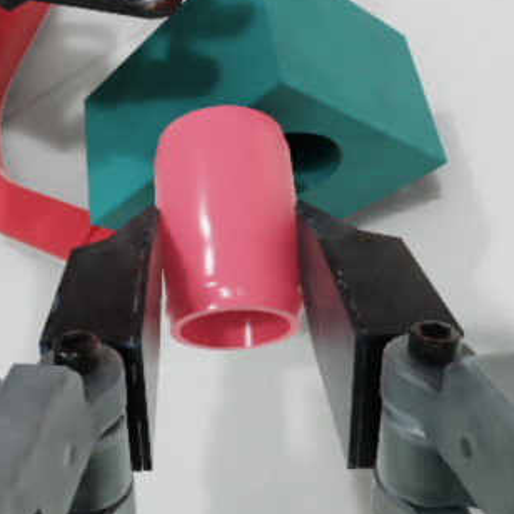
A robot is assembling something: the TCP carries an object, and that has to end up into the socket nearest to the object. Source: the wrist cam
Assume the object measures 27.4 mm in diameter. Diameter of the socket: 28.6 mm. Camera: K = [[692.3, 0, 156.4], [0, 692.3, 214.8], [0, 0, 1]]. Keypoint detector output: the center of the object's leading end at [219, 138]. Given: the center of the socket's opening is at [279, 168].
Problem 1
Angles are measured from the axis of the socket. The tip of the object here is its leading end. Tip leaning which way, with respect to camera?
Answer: Away from the camera.
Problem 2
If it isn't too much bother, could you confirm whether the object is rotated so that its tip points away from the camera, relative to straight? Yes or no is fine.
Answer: Yes
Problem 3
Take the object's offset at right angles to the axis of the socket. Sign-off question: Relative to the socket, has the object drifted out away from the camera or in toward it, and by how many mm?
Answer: In toward the camera, 19 mm
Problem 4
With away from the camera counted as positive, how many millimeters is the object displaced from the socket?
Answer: -19 mm
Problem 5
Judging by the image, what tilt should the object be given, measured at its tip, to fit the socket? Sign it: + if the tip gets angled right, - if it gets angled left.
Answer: -4°
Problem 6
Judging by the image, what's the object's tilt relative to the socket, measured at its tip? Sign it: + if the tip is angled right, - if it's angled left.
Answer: 4°
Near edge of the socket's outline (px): [275, 134]
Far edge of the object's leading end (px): [227, 171]
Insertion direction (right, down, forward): [-0.09, -0.88, 0.47]
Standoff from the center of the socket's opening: 2 mm
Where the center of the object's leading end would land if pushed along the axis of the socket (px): [218, 131]
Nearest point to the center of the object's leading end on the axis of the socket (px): [280, 174]
